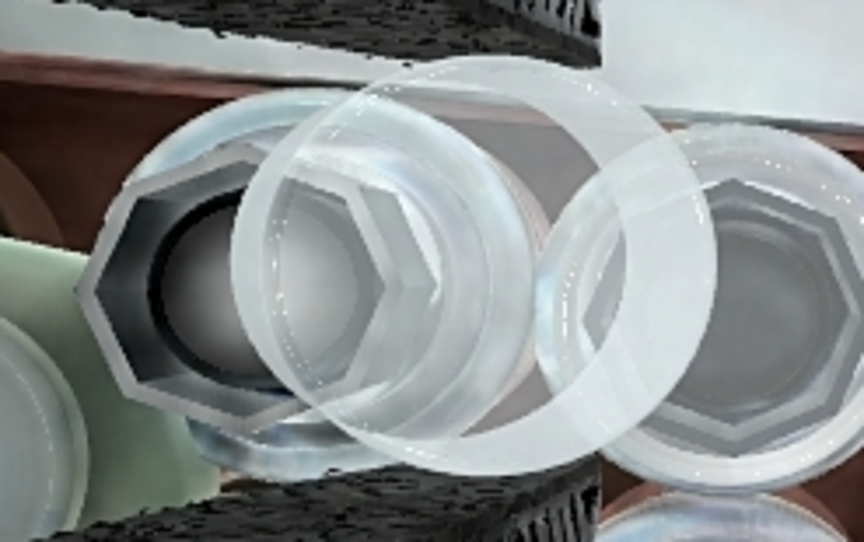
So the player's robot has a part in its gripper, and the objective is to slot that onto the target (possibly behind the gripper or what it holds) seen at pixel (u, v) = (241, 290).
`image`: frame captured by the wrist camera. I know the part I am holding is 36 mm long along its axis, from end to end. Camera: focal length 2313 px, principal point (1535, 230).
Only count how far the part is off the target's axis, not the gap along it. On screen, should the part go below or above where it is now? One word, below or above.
below

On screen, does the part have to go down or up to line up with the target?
Down

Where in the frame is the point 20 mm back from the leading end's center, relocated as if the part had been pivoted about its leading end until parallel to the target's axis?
(404, 259)

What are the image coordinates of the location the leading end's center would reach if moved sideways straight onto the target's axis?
(214, 291)

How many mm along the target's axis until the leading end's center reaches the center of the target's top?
Can't tell exactly from nearly end-on: probably 0 to 18 mm. A look from the side would settle it.

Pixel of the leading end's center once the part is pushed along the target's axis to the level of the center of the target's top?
(451, 260)

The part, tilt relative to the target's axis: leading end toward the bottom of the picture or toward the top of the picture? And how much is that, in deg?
up, 0.7°

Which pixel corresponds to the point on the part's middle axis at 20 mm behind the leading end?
(470, 262)

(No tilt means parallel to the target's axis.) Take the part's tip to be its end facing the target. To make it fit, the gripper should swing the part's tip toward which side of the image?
Right

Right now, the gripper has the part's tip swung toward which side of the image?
Left

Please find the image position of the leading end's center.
(436, 259)
